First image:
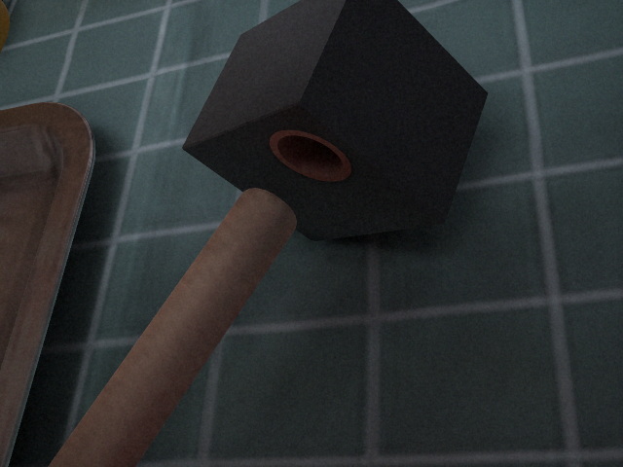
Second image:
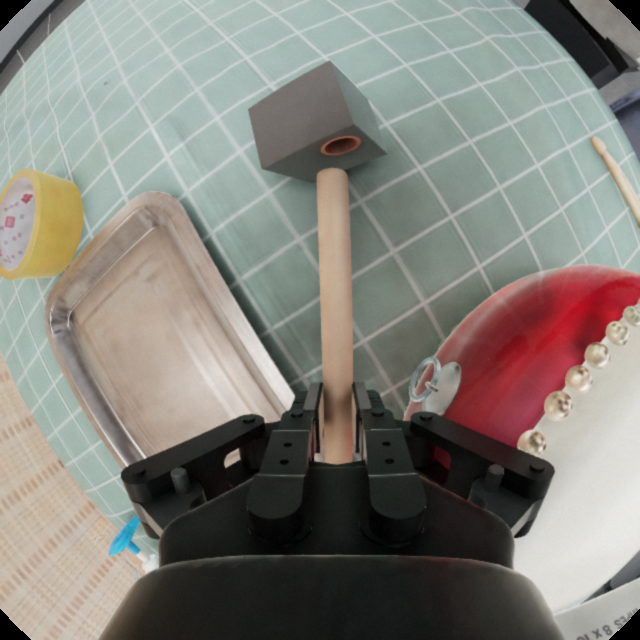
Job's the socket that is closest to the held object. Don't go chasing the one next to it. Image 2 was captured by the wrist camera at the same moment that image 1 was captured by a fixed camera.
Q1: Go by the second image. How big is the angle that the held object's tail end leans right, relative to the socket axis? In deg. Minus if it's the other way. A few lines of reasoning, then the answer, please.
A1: Leading end at (331, 171)
50 mm back along its center line: (335, 268)
If it were straight, that would be at (357, 265)
The difference has a component of 21.6 px left
At about 2.04 px/mm, that's 21.6 / 2.04 = 10.6 mm
Its tail end leans asin(10.6 / 50) = 12° that way, so its leading end points right
Answer: -12
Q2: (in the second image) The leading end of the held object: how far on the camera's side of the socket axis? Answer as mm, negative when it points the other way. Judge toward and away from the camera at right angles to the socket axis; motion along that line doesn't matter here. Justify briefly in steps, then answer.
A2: The second image: leading end at (331, 171), socket at (340, 146)
The first image: leading end at (275, 202), socket at (310, 156)
Let g be the gap along the axis, d the offset away from the second image's camera, and s the offset to the right in the second image
s ≈ -8.1 mm
In the second image it looks 11.5 mm out along the axis: 0.91 g + 0.42 d + 0.01 s = 11.5
In the first image it looks -3.4 mm across the axis (right is positive): 0.64 d + 0.77 s = -3.4
Solving: g = 10.7 mm, d = 4.4 mm
Answer: -4.4
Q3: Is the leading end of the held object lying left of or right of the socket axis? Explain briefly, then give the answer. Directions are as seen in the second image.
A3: Leading end at (331, 171), socket at (340, 146)
Gap along the axis ≈ 10.7 mm
Pushed straight in, it lands at (326, 153)
Its miss has a component of 15.9 px left
Scale that way ≈ 1.97 px/mm
Offset = 15.9 / 1.97 = 8.1 mm
Answer: Left
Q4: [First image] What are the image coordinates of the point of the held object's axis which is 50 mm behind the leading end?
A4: (154, 377)
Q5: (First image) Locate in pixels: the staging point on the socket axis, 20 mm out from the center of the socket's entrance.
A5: (279, 228)
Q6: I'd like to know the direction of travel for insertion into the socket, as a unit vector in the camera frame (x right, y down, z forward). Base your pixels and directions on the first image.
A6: [0.35, -0.86, 0.38]
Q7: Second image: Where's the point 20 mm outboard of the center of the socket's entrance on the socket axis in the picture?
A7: (351, 181)
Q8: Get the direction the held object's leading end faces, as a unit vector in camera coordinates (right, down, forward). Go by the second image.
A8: [-0.03, -0.99, -0.13]
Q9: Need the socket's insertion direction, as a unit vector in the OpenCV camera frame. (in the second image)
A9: [-0.24, -0.96, -0.12]
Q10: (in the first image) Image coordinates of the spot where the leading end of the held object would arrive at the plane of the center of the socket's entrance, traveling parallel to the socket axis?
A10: (291, 166)
